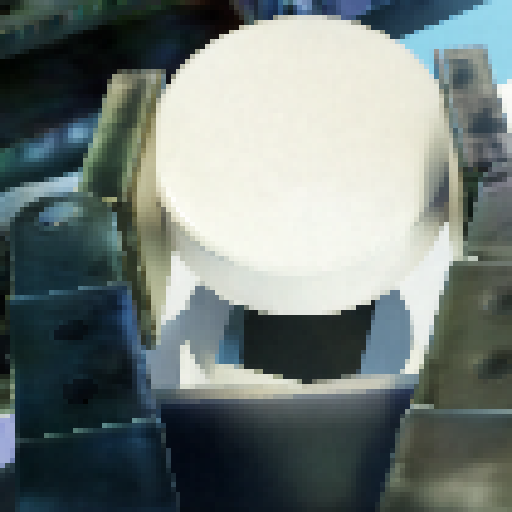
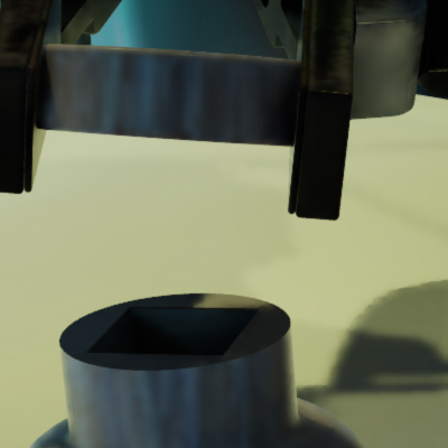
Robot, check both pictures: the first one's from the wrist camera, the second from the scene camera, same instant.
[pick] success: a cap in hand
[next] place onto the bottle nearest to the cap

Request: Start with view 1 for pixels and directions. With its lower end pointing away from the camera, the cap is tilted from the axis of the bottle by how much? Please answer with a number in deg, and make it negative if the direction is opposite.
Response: 15
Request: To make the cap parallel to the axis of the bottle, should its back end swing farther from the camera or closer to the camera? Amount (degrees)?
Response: Farther, 15°
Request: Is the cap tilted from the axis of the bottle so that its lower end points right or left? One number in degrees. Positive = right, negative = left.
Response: 7
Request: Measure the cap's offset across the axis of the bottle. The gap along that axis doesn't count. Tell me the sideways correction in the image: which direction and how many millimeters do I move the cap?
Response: Right, 1.7 mm
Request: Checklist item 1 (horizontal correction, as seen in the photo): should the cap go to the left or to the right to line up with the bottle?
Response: Right
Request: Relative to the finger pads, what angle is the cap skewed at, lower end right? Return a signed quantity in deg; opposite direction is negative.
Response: -1
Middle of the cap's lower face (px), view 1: (304, 184)
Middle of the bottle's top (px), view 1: (299, 325)
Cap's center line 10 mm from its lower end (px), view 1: (300, 144)
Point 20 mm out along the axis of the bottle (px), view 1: (310, 234)
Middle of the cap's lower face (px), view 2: (167, 137)
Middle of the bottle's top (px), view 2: (174, 330)
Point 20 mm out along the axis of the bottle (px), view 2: (162, 202)
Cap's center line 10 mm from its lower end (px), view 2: (172, 69)
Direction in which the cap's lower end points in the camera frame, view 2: [-0.07, 1.00, 0.05]
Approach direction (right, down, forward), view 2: [0.11, 0.96, 0.27]
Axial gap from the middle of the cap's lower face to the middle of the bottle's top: 29.8 mm
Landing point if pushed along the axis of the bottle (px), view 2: (185, 329)
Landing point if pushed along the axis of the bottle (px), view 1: (288, 324)
